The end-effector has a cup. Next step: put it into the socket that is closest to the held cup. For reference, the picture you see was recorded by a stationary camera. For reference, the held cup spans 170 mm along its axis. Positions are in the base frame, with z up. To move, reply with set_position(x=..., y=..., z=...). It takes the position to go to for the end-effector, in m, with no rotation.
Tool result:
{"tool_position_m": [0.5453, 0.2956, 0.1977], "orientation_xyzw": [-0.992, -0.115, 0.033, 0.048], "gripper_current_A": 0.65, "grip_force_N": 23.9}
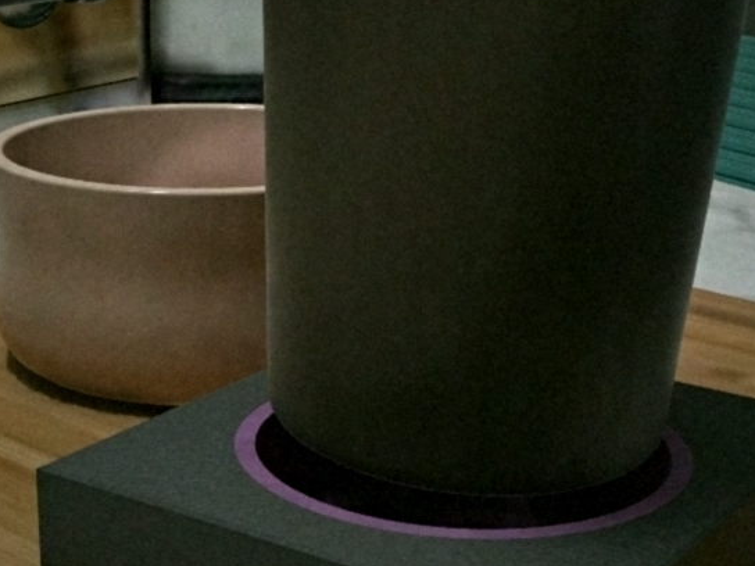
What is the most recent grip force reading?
23.9 N
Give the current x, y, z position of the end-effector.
[0.5453, 0.2956, 0.1977]
